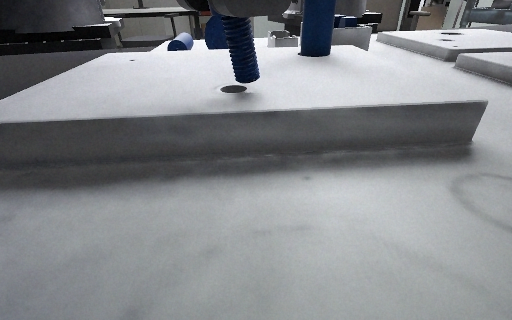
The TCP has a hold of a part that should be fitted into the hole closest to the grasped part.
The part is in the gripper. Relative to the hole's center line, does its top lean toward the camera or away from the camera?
Toward

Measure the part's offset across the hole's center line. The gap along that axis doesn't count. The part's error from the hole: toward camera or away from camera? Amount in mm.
Toward camera, 3.3 mm.

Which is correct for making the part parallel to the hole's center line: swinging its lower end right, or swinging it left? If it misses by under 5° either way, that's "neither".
Left

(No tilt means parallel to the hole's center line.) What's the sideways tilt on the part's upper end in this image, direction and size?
Left, 9°

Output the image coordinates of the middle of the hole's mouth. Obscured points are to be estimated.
(233, 88)

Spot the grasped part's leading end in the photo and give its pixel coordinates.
(247, 78)

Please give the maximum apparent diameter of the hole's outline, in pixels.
26 px

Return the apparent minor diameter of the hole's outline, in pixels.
8 px

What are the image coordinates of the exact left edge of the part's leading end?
(235, 80)

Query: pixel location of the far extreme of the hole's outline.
(233, 85)

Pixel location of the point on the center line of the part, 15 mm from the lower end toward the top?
(237, 29)

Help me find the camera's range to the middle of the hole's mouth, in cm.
9.4 cm

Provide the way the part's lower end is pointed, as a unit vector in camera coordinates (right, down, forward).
[0.17, 0.75, 0.64]

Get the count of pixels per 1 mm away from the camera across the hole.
0.8

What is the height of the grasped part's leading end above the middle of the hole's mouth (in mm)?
4.1 mm

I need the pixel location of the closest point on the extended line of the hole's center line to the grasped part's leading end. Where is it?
(232, 76)

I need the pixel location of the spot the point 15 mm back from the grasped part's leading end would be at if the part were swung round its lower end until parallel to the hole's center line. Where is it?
(245, 27)

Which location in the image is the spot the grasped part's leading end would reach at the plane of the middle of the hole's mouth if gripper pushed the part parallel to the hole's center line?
(248, 90)
